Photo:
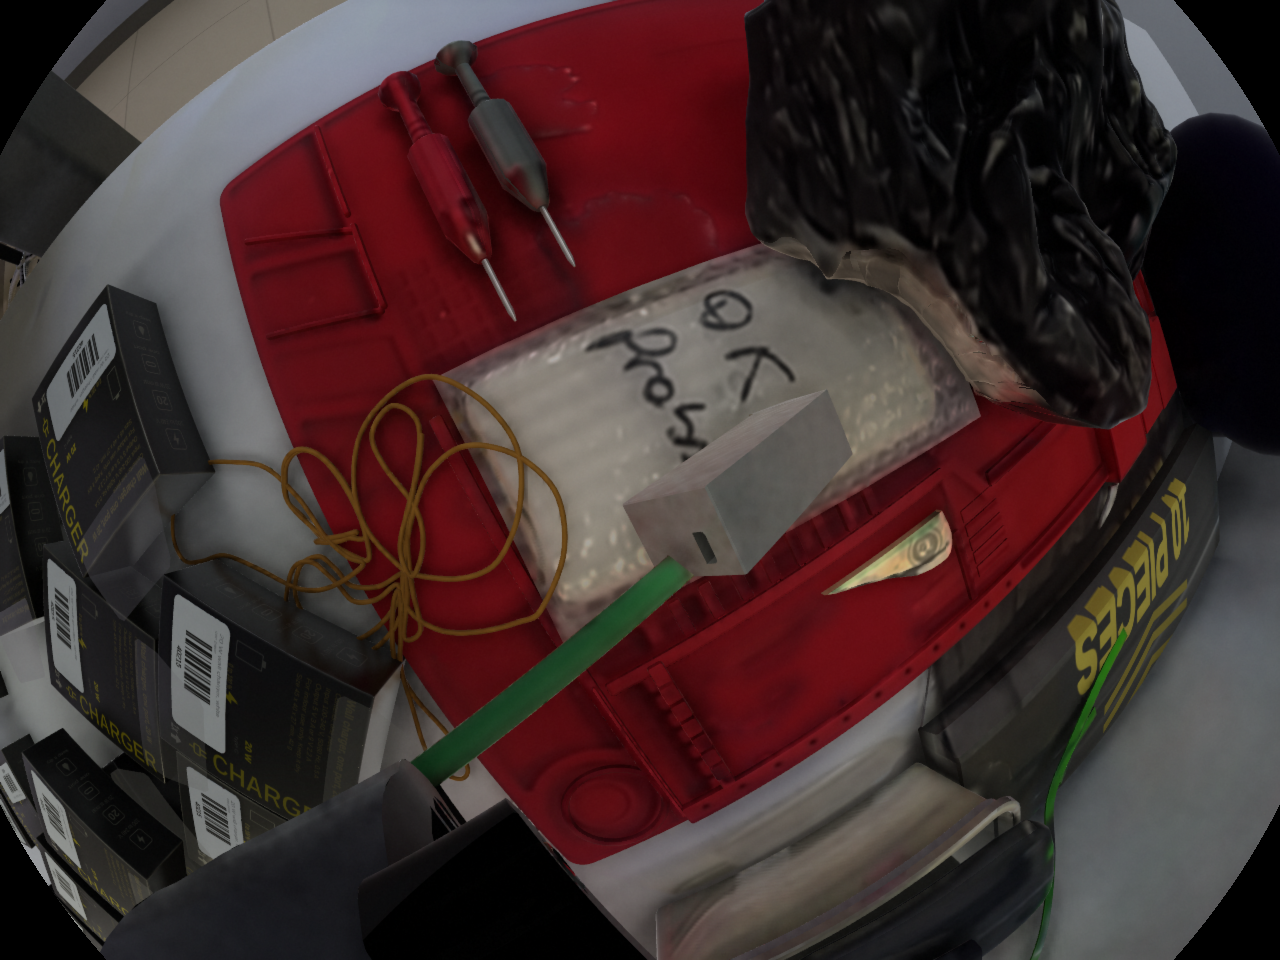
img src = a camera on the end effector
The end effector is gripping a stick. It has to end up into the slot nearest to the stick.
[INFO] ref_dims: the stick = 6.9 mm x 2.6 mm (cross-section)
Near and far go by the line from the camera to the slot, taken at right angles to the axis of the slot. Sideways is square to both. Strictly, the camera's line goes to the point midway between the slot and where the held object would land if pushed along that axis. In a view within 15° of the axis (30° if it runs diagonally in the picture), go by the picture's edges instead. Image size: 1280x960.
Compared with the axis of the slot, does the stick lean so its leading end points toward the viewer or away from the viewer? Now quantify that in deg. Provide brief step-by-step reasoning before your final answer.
If it were straight, the stick would be seen about 55° from end-on
It's seen about 53° from end-on
Its rear end leans 55 - 53 = 2° toward the viewer, so its leading end points away from the viewer
So: 2 degrees away
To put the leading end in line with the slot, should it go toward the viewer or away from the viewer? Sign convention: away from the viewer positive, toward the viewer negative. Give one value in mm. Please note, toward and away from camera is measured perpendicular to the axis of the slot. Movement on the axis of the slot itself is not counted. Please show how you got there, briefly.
Leading end at (683, 566), slot at (705, 548)
Gap along the axis ≈ 2.9 mm
Pushed straight in, it lands at (691, 558)
Its miss has a component of 17.5 px away from the viewer
Scale that way ≈ 2.91 px/mm
Offset = 17.5 / 2.91 = 6.0 mm
So: -6.0
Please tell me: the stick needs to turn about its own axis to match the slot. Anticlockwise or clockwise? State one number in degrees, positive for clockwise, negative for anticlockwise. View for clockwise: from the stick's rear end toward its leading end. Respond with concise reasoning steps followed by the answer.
Across its leading end, its midline runs from (673, 555) to (692, 576)
Matched to the slot, that would run from (677, 553) to (689, 578)
So it's rolled about 24° anticlockwise
So: 24
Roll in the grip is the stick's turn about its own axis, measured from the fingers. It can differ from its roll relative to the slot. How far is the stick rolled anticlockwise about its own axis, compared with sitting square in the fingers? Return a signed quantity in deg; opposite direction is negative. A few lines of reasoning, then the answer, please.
Across its leading end, its midline runs from (673, 555) to (692, 576)
Square in the fingers, that would run from (677, 553) to (689, 578)
So it's rolled about 25° anticlockwise
So: 25
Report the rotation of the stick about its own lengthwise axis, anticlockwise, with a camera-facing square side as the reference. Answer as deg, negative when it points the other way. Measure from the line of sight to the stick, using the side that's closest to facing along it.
-1
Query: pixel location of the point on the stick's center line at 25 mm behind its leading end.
(600, 636)
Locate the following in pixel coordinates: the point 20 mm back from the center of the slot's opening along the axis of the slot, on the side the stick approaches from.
(640, 605)
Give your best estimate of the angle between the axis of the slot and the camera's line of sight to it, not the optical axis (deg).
51
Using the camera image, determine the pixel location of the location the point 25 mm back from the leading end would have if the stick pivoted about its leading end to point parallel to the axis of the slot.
(600, 638)
